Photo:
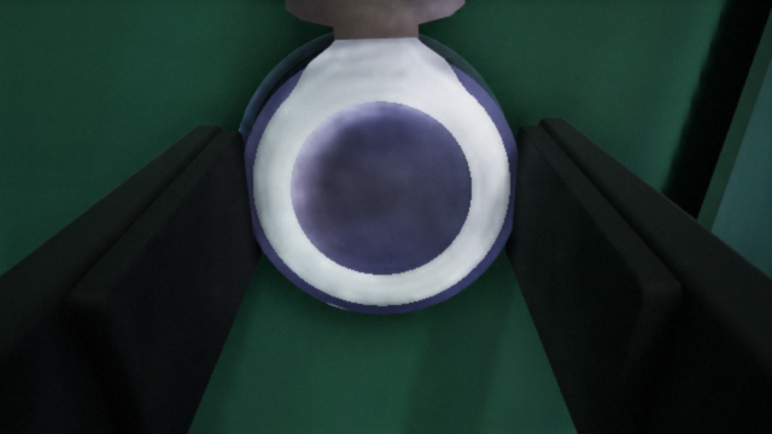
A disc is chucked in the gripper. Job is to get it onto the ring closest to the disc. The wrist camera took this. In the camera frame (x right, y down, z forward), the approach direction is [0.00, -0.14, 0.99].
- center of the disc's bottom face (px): (380, 147)
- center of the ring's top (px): (373, 172)
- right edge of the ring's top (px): (516, 172)
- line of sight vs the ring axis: 3 deg
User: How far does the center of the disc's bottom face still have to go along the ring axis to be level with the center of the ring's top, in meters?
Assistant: Hard to tell when looking along the axis: about 0.0010 to 0.0120 m. A side view would help.
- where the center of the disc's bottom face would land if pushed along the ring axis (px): (380, 147)
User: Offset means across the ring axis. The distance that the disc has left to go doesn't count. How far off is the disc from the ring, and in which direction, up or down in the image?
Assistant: 4.4 mm up
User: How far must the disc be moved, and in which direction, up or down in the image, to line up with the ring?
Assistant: 4.4 mm down
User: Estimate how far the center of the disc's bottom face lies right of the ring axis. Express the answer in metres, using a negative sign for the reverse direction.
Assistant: 0.0012
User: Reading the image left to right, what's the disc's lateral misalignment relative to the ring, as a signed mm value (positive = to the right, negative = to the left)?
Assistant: +1.2 mm
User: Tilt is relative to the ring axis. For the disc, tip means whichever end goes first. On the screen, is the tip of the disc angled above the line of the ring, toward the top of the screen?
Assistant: Yes
